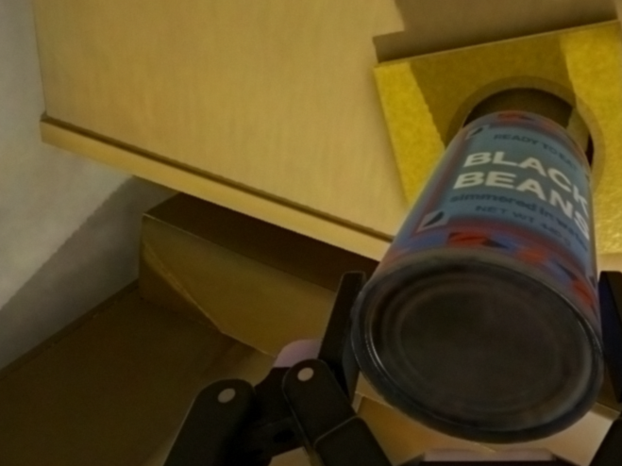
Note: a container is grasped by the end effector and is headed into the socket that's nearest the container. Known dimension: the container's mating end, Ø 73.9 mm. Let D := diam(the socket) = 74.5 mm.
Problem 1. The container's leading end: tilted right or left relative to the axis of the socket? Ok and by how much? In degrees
2.0° left
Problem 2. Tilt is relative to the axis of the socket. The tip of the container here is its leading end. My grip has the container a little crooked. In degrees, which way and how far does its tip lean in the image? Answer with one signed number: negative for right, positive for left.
2.0°
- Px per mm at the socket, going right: 1.9
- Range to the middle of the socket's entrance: 26.0 cm
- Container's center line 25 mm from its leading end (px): (508, 207)
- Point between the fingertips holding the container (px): (482, 270)
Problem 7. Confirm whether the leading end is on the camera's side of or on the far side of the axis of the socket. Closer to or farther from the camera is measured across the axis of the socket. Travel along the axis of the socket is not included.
Far side
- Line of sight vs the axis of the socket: 19.6°
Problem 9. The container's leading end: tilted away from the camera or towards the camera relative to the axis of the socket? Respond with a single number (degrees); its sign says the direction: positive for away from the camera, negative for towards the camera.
-5.3
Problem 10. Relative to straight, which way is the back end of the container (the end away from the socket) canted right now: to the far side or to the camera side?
Far side
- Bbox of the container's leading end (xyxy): [441, 110, 591, 243]
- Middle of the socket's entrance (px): (522, 156)
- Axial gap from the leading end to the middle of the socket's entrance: 26.1 mm
